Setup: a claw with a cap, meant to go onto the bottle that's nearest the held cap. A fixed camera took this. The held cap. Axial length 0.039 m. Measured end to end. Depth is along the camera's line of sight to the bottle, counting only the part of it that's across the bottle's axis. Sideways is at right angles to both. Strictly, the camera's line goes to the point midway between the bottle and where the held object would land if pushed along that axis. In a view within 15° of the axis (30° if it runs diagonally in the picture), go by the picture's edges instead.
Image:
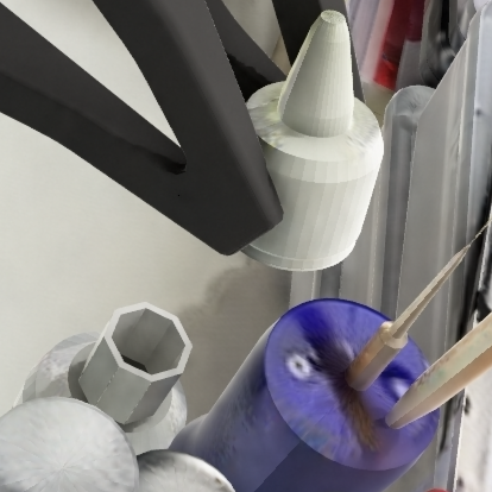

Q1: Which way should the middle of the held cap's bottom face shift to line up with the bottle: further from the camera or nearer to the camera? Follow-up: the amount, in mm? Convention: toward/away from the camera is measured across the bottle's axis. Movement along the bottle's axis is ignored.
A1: Further, 4.8 mm

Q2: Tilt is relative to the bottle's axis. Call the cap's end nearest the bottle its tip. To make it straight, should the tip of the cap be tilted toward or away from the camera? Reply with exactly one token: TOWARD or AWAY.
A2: AWAY
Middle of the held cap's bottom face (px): (288, 223)
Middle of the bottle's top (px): (148, 340)
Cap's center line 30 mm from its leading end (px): (326, 71)
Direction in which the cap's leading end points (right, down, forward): [-0.17, 0.65, 0.74]
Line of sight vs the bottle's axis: 36 degrees
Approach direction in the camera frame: [-0.38, 0.47, 0.80]
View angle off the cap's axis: 50 degrees
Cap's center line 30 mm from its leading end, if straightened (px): (370, 105)
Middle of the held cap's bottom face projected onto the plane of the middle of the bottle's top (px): (177, 383)
